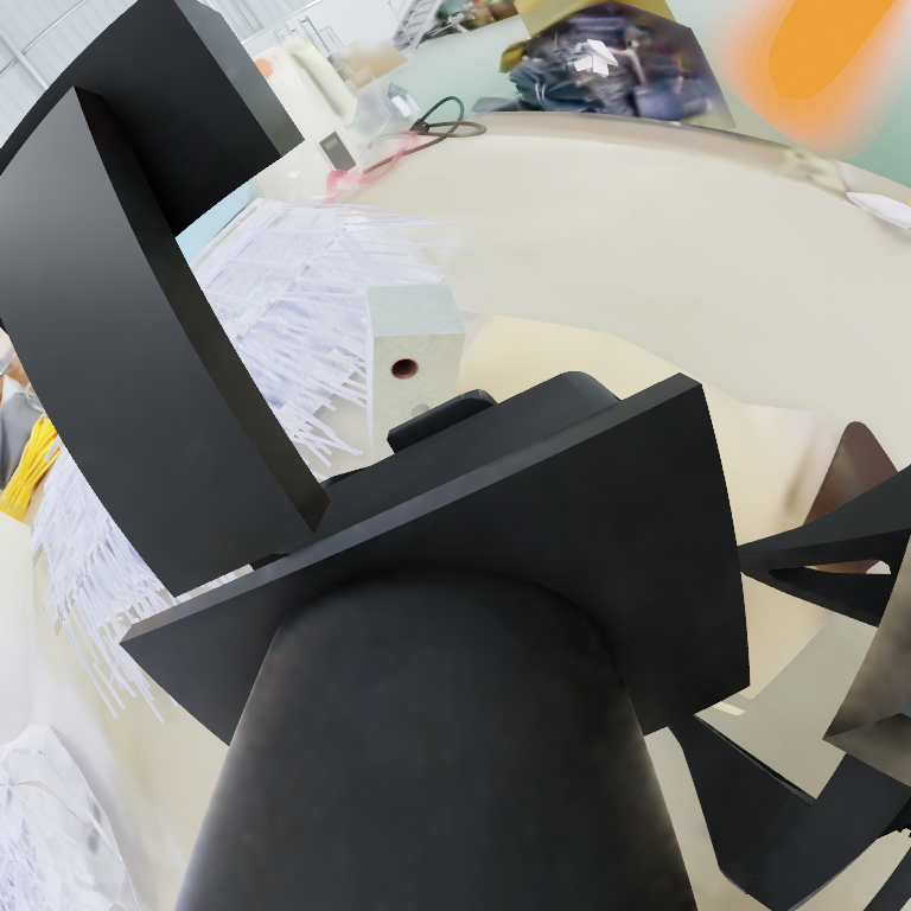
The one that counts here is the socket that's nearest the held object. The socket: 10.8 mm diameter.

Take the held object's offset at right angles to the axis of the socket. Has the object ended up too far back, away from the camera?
Yes
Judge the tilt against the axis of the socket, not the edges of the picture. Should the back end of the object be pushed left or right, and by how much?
Left, 13°
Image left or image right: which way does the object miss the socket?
Image right
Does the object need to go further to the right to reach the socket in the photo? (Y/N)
N
